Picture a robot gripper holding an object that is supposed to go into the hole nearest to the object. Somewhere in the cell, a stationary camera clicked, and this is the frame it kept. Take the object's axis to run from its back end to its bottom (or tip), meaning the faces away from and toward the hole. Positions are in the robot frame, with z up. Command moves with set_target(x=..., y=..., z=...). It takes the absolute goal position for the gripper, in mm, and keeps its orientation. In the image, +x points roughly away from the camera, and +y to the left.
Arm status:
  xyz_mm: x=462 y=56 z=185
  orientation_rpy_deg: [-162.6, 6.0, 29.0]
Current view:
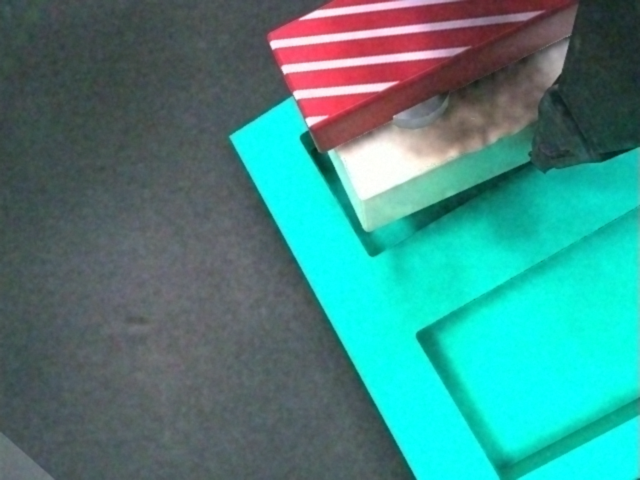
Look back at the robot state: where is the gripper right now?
x=462 y=56 z=185
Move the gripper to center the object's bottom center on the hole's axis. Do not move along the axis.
set_target(x=463, y=60, z=185)
